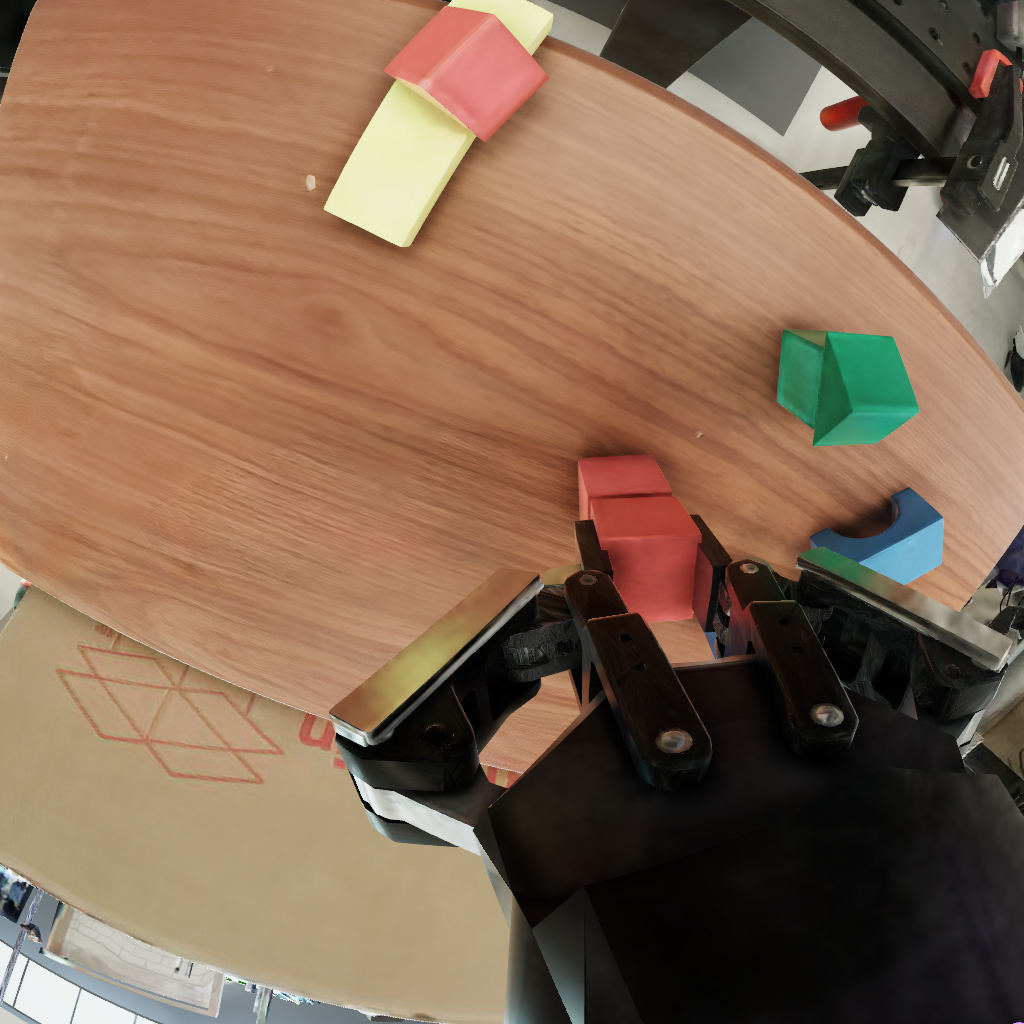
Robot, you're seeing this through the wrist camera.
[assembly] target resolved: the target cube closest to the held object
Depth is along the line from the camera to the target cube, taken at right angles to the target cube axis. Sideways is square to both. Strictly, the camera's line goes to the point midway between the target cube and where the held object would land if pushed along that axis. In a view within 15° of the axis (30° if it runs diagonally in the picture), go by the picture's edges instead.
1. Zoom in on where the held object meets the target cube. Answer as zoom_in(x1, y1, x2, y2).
zoom_in(560, 460, 740, 640)
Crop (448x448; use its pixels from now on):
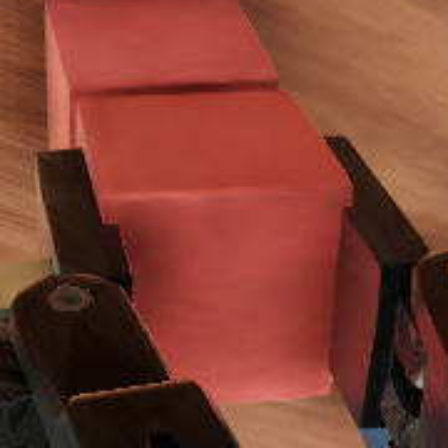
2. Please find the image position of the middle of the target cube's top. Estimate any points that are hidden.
(173, 177)
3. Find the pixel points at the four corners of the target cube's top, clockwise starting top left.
(68, 89), (281, 75), (265, 256), (69, 272)
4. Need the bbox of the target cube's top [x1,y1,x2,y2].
[68, 75, 281, 272]
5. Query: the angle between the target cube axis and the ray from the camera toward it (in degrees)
35 degrees
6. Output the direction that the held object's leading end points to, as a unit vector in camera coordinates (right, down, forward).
[0.03, -0.38, 0.93]
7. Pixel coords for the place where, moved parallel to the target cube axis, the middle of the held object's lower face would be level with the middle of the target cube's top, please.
(176, 179)
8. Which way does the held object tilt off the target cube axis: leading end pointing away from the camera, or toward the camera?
Away
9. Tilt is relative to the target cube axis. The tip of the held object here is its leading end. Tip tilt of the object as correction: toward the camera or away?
As correction, the tip should be tilted 8° toward the camera.
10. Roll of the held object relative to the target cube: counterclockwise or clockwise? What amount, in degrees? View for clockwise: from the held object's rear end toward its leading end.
Clockwise, 1 degree
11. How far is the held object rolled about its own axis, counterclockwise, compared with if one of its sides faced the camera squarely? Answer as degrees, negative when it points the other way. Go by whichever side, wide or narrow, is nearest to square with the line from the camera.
-23
